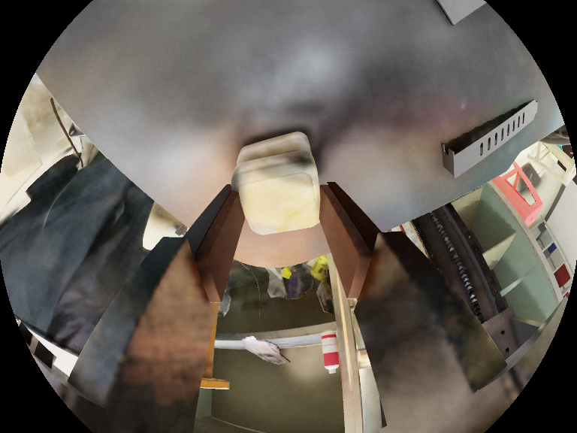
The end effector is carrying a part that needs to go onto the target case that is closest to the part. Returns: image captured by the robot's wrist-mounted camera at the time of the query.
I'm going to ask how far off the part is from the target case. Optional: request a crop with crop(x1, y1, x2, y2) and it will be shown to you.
crop(200, 100, 330, 230)
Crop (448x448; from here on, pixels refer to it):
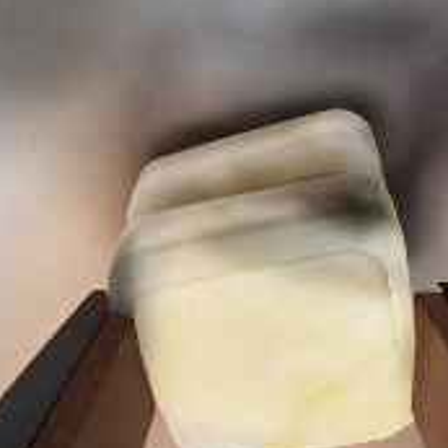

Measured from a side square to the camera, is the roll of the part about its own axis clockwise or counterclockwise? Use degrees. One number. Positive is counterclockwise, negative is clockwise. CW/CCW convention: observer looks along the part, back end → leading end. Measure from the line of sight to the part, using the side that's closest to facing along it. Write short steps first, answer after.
Across its leading end, its midline runs from (152, 328) to (403, 280)
Square to the camera, that would run from (146, 306) to (403, 303)
So it's rolled about 12° counterclockwise
Final answer: +12

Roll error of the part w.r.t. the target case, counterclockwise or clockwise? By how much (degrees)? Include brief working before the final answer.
Across its leading end, its midline runs from (152, 328) to (403, 280)
Matched to the target case, that would run from (155, 334) to (402, 273)
So it's rolled about 4° clockwise
Final answer: clockwise, 4 deg

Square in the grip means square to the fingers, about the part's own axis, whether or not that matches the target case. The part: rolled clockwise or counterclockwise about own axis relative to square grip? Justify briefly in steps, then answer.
Across its leading end, its midline runs from (152, 328) to (403, 280)
Square in the fingers, that would run from (146, 307) to (403, 302)
So it's rolled about 12° counterclockwise
Final answer: counterclockwise

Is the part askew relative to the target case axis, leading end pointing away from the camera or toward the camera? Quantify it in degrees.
away, 3 deg

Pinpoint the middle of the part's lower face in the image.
(274, 303)

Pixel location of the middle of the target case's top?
(276, 284)

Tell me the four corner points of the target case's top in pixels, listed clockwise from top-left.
(127, 220), (362, 158), (406, 342), (209, 384)

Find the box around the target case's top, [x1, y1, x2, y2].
[127, 158, 406, 384]

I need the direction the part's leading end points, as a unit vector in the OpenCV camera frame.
[-0.04, -0.69, 0.72]

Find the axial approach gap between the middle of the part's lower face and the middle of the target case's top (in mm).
3.4 mm

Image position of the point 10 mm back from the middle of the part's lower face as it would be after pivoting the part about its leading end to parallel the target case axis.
(274, 356)

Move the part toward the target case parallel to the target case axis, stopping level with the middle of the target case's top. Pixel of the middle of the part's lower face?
(275, 287)
